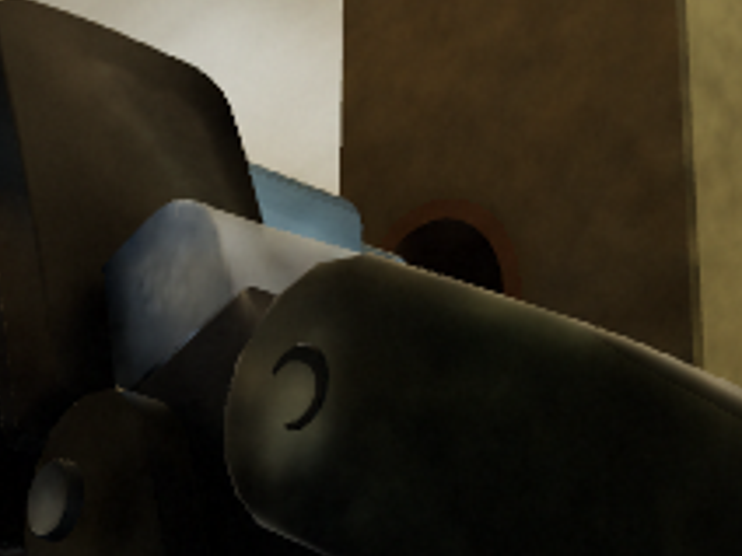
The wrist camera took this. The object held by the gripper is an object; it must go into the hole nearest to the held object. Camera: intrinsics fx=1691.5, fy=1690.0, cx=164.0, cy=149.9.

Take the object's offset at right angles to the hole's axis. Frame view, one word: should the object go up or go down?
down
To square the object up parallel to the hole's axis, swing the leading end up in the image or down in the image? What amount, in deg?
up, 3°
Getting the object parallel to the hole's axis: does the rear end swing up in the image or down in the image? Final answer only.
down
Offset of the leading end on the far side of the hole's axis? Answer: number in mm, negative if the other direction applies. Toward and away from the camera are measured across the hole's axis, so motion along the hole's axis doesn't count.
2.3
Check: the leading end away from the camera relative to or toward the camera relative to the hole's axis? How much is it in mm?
away, 2.3 mm
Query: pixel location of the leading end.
(403, 273)
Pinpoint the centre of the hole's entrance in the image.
(435, 302)
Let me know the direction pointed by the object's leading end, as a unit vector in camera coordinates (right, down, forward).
[0.79, 0.30, 0.53]
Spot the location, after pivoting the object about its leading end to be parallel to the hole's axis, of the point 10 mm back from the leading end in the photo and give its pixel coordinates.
(324, 251)
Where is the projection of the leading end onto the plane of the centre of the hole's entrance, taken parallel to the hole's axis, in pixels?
(422, 279)
